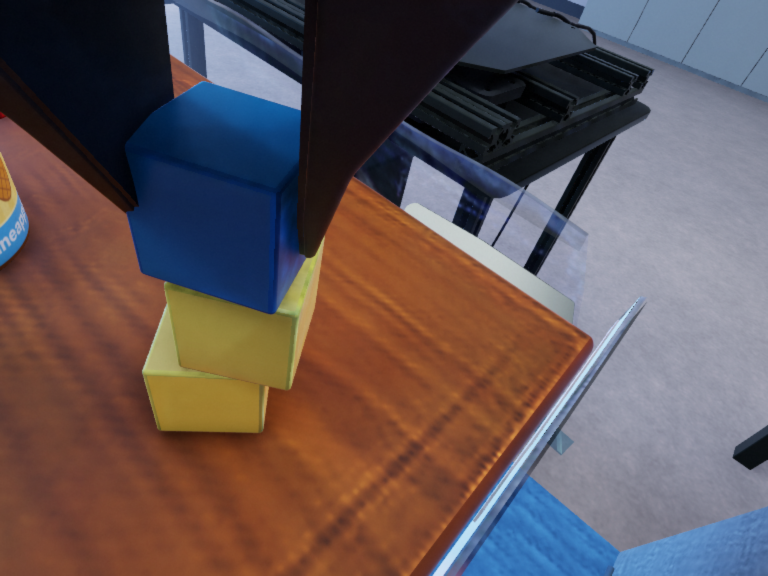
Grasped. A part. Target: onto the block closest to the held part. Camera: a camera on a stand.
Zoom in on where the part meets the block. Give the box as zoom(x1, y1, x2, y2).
zoom(40, 0, 430, 390)
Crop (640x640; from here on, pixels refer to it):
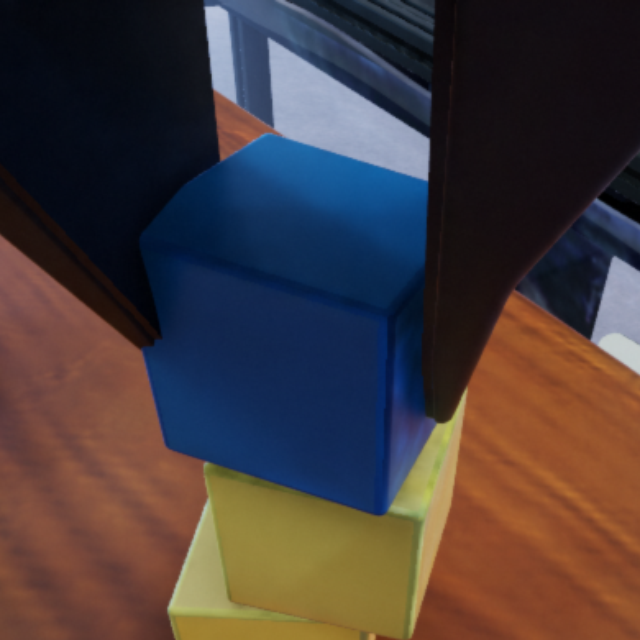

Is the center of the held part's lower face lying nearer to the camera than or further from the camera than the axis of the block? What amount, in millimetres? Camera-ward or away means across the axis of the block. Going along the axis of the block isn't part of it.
Nearer, 2.6 mm

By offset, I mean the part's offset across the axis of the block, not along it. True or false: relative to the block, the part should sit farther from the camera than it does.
True

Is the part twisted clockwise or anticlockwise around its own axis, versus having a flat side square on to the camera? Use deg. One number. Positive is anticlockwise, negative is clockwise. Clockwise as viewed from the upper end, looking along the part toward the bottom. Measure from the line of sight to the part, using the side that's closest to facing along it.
-27.4

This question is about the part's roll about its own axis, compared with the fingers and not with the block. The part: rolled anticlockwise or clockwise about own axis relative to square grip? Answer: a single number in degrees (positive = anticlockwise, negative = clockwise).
-12.1

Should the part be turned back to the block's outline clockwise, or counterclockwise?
counterclockwise

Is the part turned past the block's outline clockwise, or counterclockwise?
clockwise

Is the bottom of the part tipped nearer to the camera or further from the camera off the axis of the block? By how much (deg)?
Further, 0.9°
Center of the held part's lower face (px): (328,413)
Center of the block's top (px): (348,418)
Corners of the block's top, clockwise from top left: (286,336), (470,376), (425,518), (196,471)
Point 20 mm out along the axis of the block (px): (348,295)
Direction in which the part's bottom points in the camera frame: [-0.19, 0.70, 0.69]
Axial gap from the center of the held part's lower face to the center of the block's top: 3.2 mm
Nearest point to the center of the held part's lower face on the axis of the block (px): (348,401)
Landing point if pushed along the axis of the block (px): (328,430)
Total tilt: 1.0°
